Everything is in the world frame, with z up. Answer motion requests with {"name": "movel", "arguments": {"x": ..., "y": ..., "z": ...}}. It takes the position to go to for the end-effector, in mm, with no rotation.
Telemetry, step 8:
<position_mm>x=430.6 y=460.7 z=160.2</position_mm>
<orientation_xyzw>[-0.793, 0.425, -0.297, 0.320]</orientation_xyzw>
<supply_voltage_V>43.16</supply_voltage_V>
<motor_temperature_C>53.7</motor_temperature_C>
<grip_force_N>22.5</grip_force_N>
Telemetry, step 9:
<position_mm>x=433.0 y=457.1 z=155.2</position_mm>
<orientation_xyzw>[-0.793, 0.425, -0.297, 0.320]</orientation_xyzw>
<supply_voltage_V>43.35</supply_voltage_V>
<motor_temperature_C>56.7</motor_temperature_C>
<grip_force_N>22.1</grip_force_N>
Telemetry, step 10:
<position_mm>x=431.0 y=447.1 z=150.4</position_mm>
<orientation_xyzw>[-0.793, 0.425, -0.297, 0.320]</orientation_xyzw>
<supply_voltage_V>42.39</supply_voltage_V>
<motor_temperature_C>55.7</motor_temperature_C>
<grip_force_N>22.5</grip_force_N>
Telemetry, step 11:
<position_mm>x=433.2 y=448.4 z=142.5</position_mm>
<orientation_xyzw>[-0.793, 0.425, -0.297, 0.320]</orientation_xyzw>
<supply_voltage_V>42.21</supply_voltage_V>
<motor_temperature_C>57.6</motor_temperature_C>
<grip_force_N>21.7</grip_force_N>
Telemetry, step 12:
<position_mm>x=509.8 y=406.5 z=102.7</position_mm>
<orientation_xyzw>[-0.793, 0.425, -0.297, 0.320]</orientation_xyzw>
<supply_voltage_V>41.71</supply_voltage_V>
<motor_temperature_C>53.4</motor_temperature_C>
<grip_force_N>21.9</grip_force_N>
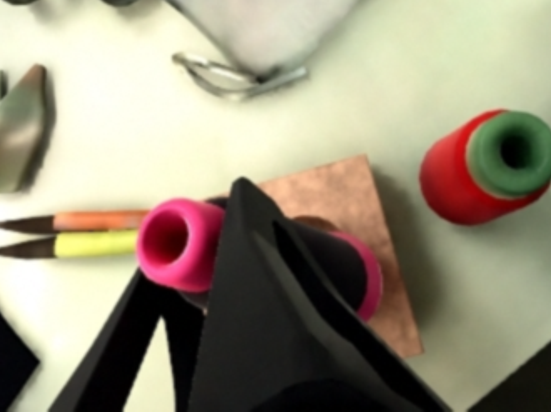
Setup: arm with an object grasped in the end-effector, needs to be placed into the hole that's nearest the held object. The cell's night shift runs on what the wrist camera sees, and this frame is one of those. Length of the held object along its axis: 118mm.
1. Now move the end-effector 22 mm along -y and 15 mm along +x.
{"name": "movel", "arguments": {"x": 524.8, "y": 384.5, "z": 102.7}}
